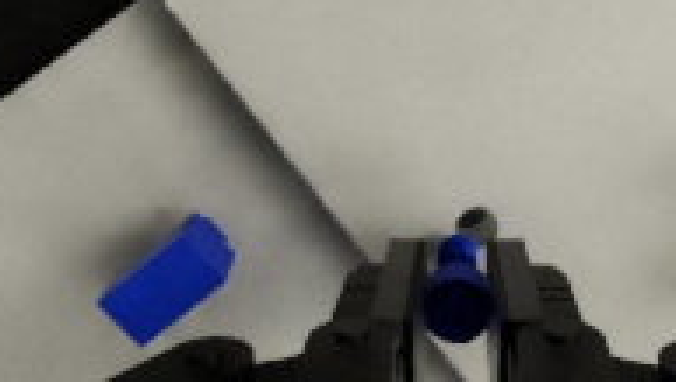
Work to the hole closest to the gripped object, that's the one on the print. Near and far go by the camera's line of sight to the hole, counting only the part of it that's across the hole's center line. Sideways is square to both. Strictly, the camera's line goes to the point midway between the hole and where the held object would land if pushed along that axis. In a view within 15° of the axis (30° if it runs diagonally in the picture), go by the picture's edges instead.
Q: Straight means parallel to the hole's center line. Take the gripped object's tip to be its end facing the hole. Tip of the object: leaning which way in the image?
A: Right
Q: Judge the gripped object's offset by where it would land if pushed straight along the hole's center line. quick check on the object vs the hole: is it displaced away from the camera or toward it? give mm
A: away from the camera, 2.8 mm
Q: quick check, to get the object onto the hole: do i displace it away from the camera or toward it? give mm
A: toward the camera, 2.8 mm
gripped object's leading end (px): [457, 252]
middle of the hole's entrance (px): [476, 228]
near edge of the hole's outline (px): [468, 209]
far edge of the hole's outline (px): [484, 247]
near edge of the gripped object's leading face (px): [450, 235]
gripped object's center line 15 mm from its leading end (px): [457, 281]
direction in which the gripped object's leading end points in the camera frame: [0.01, -0.27, 0.96]
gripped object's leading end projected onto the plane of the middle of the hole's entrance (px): [457, 251]
